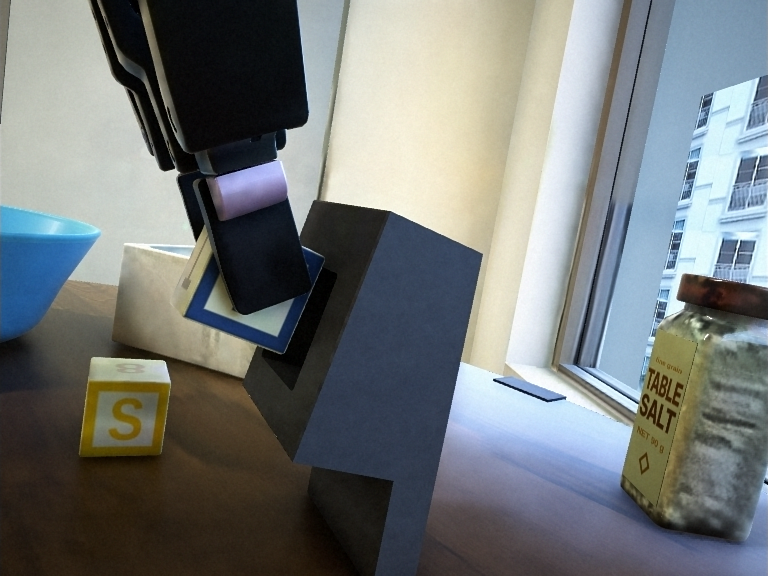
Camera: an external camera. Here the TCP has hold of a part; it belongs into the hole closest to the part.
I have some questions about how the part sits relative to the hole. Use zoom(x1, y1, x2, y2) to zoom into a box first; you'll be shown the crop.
zoom(160, 190, 430, 460)
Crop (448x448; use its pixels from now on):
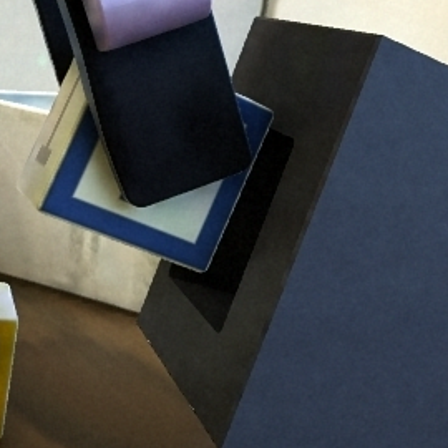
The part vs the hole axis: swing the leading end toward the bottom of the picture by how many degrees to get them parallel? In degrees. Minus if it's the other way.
-4
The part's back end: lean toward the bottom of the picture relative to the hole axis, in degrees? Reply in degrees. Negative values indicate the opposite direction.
-4
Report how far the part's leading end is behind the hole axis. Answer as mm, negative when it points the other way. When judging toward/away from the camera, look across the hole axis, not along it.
2.0
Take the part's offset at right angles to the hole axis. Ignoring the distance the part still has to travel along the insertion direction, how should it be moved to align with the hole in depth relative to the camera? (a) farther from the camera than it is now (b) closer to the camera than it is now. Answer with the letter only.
b
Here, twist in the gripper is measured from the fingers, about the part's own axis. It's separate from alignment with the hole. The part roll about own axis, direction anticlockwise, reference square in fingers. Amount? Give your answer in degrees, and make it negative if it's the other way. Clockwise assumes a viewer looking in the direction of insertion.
5
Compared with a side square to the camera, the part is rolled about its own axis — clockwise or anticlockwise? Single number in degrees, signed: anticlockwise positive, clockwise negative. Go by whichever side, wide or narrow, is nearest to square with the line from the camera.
0
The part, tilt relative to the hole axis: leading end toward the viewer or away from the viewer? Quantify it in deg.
1° toward
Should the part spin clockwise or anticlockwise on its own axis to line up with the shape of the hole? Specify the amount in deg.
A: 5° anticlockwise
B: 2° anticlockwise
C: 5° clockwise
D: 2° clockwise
C
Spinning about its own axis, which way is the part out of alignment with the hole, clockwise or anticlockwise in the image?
It's out anticlockwise.
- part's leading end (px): [215, 182]
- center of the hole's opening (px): [225, 213]
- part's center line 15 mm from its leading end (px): [141, 151]
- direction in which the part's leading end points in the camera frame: [0.80, 0.39, 0.46]
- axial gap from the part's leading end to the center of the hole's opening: 3.0 mm
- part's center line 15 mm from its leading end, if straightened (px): [139, 157]
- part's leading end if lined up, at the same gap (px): [211, 208]
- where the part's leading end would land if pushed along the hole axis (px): [230, 187]
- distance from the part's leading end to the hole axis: 5.2 mm
